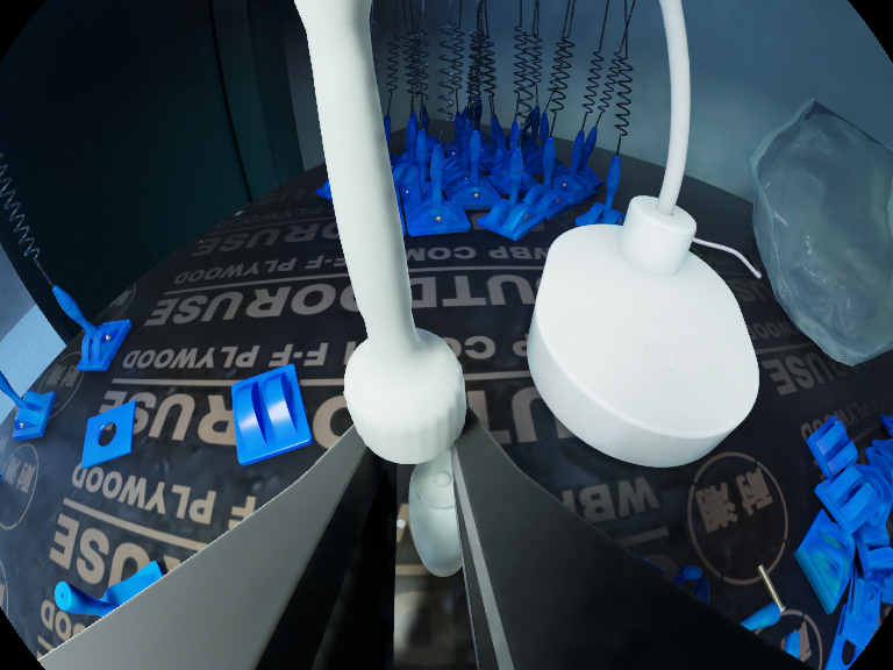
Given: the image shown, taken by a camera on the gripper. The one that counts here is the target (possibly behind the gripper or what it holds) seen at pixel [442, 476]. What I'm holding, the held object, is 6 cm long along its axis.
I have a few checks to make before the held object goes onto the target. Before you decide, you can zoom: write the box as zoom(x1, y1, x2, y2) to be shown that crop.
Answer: zoom(280, 250, 570, 540)
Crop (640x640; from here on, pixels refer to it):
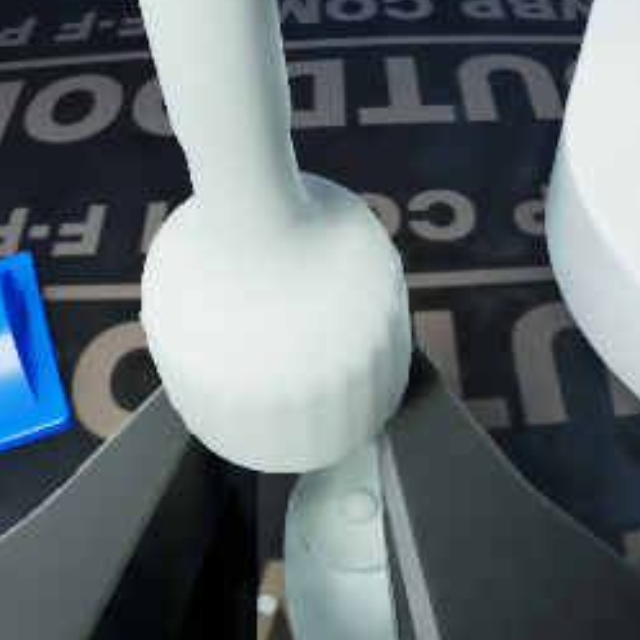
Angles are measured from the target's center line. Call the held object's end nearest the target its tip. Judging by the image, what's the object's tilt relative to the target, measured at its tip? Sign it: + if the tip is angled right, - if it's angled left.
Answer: 1.7°
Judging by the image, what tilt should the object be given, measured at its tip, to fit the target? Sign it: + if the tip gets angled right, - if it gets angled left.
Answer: -1.7°
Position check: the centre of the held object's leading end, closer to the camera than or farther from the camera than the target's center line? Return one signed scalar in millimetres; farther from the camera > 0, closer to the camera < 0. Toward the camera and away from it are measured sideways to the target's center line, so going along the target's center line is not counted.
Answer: 1.5
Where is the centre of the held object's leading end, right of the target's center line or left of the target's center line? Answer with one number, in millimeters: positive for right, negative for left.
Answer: -4.8
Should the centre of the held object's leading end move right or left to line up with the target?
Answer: Right
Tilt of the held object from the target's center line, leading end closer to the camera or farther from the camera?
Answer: Farther
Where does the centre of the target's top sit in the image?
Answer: (359, 500)
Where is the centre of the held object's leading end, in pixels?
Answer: (287, 359)
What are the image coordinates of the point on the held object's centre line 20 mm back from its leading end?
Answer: (247, 188)
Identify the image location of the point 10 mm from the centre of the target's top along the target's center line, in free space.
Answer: (357, 460)
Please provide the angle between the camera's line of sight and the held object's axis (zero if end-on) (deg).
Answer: 27.5
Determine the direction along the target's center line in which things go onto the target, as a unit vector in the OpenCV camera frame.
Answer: [0.01, 0.69, 0.72]
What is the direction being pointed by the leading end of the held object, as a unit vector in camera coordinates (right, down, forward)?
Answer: [0.02, 0.63, 0.78]
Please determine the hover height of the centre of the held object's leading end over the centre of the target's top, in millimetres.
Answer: 26.2
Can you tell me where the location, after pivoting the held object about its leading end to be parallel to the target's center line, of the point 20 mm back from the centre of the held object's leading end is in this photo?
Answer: (258, 164)
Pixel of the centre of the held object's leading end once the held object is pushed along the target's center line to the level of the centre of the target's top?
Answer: (310, 492)
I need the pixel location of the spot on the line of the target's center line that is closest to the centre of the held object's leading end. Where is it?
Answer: (354, 369)
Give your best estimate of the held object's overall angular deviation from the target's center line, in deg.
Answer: 5.1
